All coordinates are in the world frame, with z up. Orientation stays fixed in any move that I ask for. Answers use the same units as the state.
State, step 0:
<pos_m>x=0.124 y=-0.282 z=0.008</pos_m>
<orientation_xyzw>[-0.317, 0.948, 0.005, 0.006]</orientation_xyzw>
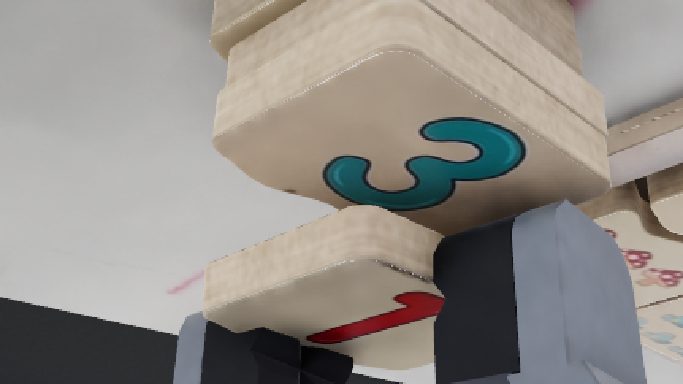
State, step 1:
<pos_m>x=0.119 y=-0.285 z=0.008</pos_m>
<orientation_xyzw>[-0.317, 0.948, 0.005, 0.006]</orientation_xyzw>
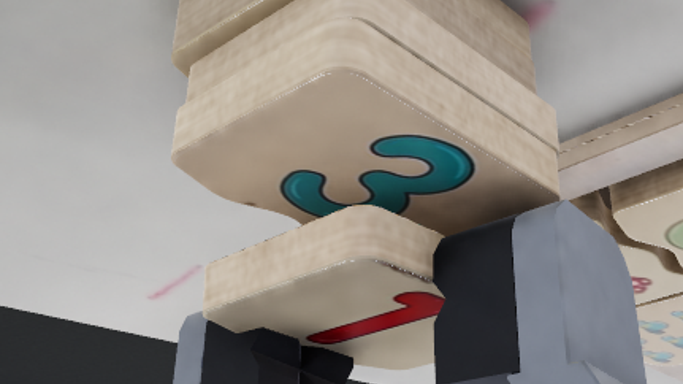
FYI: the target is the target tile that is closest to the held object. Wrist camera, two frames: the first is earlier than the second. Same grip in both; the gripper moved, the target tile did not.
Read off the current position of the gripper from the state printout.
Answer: x=0.119 y=-0.285 z=0.008

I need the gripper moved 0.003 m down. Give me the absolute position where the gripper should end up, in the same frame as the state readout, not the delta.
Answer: x=0.119 y=-0.285 z=0.005
